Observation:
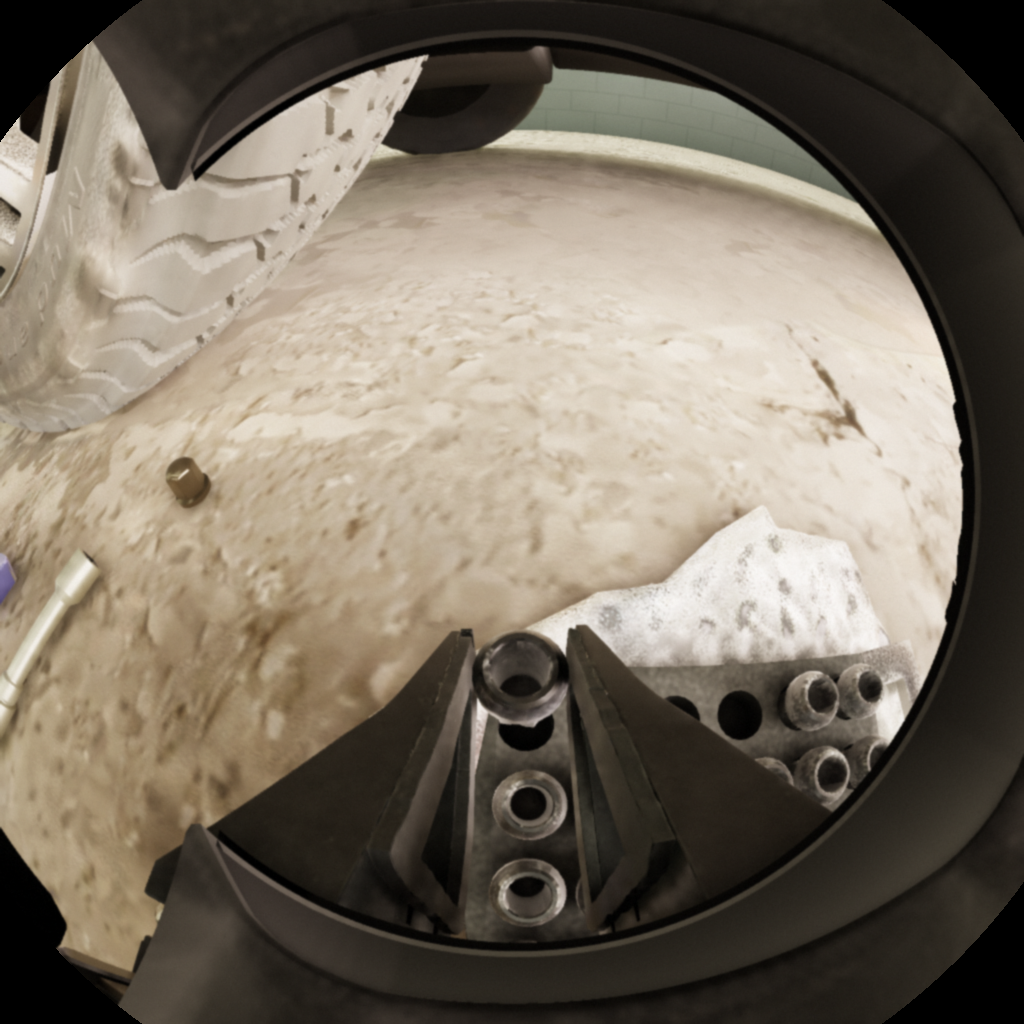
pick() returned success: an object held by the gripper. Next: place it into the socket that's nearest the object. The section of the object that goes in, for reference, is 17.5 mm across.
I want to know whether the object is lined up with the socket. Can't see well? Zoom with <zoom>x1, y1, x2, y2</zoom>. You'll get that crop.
<zoom>450, 650, 580, 780</zoom>
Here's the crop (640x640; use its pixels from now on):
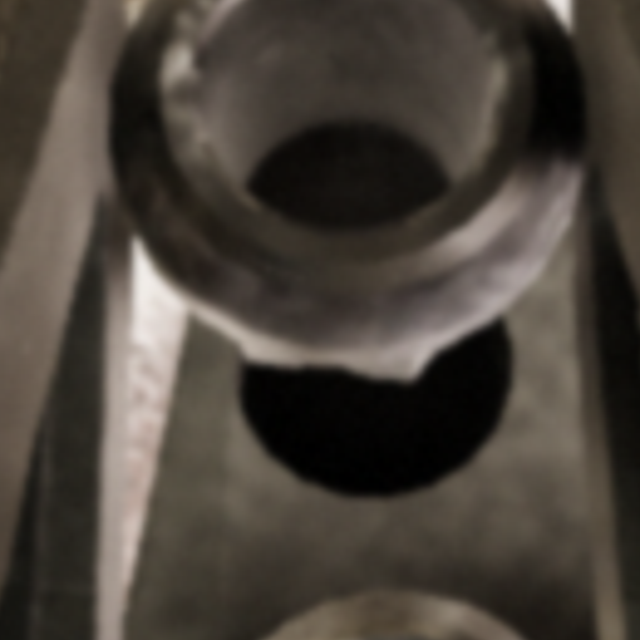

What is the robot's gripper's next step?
Shift the object 2.0 mm right and 2.3 mm down in the image. Then push it straight in.

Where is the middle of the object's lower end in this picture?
[348, 241]

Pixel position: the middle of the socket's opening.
[373, 364]

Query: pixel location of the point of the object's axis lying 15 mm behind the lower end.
[347, 168]

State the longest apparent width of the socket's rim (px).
280

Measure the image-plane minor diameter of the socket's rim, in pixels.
262

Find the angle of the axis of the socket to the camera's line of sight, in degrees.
10

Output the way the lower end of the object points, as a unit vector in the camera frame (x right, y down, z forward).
[0.02, 0.62, 0.78]

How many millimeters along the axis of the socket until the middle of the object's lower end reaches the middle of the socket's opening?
Unclear from nearly end-on: roughly 22 to 38 mm. A side view would settle it.

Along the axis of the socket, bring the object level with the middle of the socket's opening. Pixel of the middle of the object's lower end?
[342, 331]
